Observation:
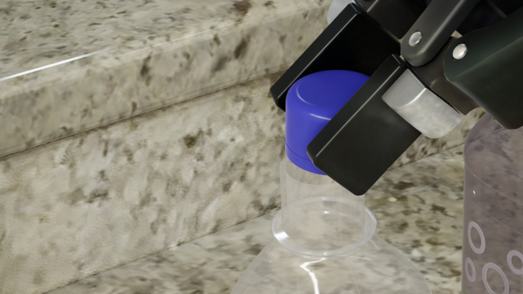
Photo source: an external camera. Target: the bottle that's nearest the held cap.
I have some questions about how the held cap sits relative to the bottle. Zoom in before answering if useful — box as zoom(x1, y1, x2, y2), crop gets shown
zoom(210, 30, 440, 260)
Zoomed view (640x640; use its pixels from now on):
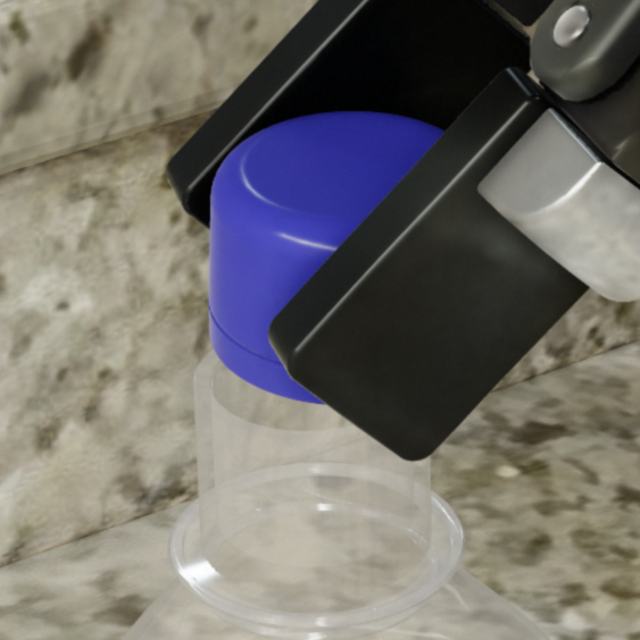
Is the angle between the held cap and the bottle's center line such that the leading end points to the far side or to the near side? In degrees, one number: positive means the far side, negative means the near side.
2
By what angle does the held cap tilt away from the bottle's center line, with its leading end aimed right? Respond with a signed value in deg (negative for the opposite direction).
-1
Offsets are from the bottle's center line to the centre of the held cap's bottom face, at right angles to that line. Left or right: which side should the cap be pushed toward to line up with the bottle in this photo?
left
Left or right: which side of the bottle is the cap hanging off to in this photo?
right
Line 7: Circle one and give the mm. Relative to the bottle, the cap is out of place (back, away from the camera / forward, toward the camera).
Forward, toward the camera, 4.9 mm
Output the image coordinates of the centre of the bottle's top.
(310, 378)
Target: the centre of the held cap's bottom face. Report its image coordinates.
(352, 331)
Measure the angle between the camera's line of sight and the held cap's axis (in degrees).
59 degrees
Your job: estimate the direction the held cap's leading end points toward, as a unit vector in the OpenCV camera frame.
[0.03, 0.85, 0.52]
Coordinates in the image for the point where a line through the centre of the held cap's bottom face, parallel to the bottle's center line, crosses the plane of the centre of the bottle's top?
(354, 400)
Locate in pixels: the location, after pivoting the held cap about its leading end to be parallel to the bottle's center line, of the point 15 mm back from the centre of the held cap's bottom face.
(348, 205)
